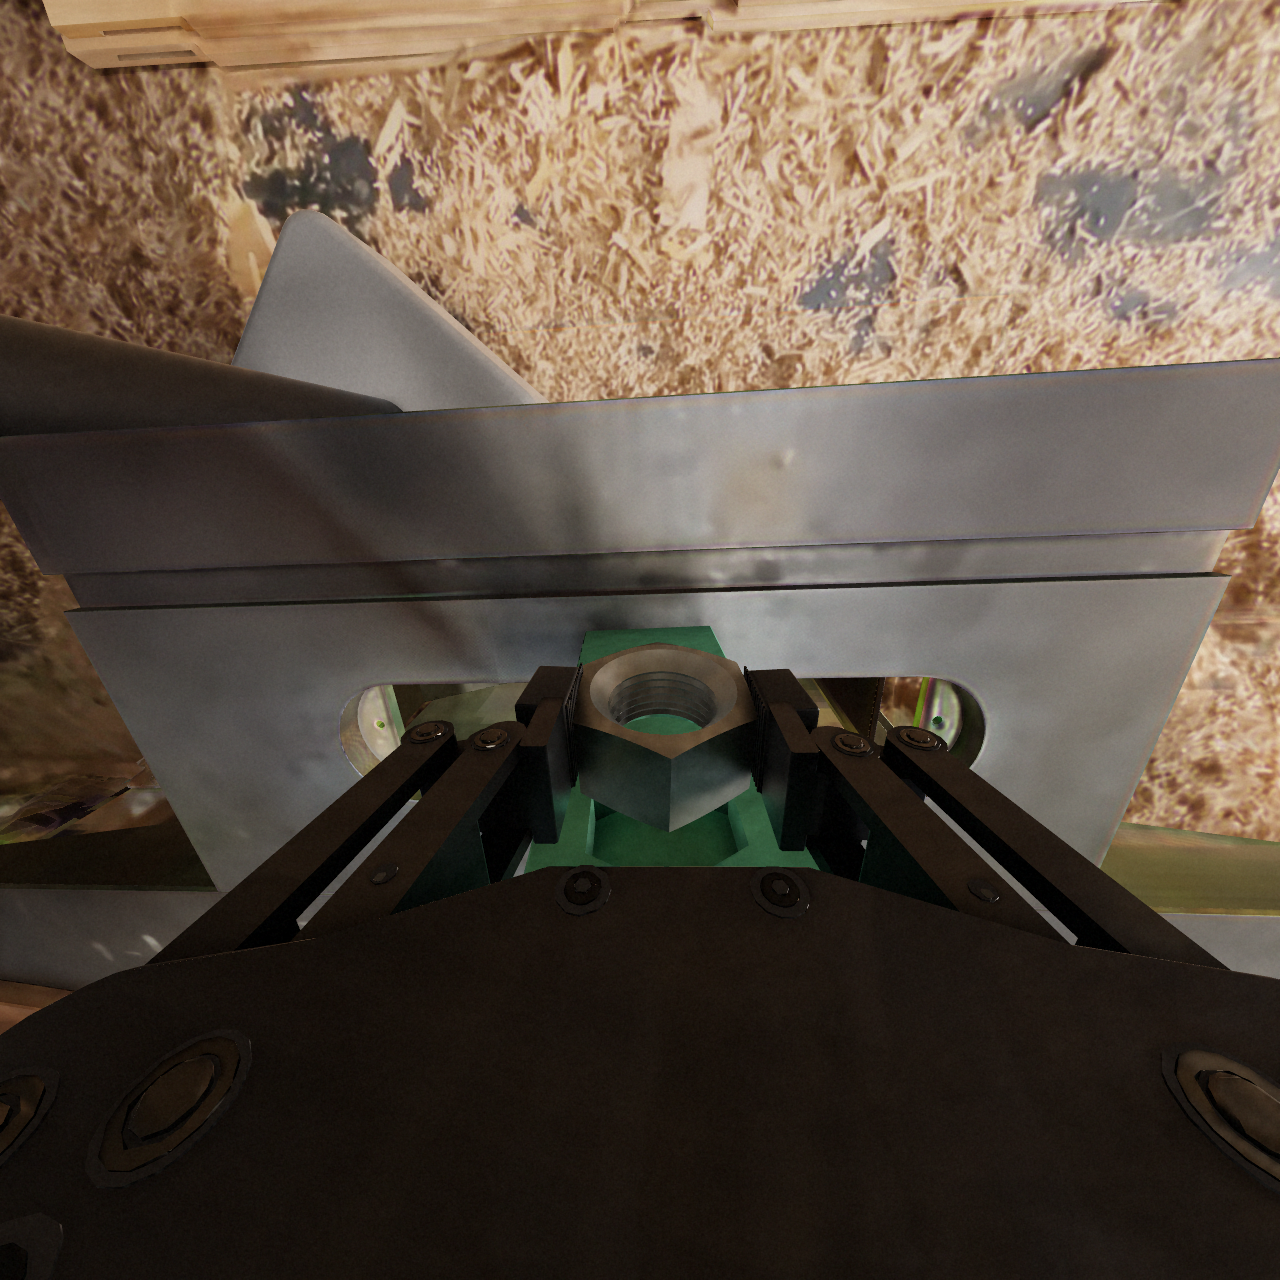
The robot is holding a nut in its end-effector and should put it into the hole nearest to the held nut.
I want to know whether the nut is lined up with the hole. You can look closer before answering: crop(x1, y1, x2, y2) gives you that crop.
crop(450, 610, 990, 1150)
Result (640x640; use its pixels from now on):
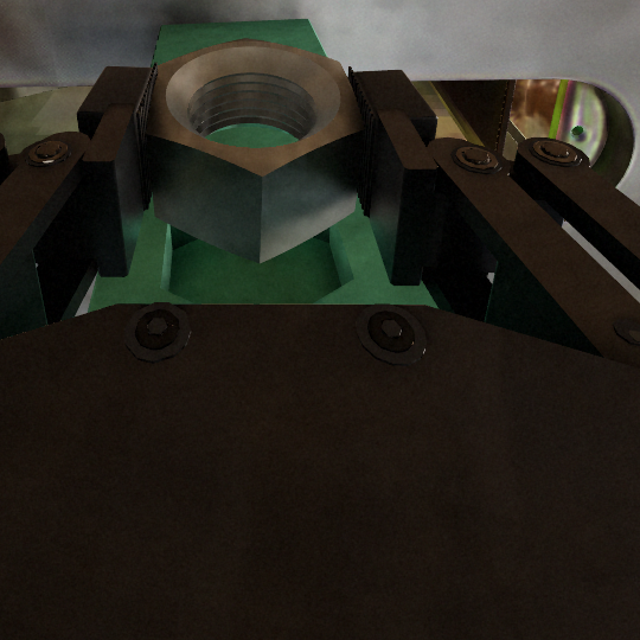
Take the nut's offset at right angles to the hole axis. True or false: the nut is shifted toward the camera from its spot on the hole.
True
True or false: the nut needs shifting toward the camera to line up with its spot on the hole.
False
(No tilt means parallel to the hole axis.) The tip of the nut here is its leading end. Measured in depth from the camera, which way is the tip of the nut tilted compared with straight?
Away from the camera
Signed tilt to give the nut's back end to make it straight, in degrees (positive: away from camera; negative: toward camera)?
+7°
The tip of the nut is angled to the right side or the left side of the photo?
It is angled to the left side.
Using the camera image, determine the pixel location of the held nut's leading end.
(251, 176)
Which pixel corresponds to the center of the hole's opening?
(253, 242)
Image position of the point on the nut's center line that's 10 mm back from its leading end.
(251, 133)
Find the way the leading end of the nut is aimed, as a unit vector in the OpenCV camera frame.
[0.01, 0.88, 0.48]
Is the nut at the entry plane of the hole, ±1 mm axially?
no
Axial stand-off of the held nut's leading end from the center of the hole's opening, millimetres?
23.8 mm
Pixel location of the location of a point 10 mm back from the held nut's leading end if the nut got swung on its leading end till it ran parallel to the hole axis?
(249, 128)
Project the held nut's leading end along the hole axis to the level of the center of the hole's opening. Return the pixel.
(253, 275)
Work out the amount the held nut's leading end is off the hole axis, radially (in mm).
8.8
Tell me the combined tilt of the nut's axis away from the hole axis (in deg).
7
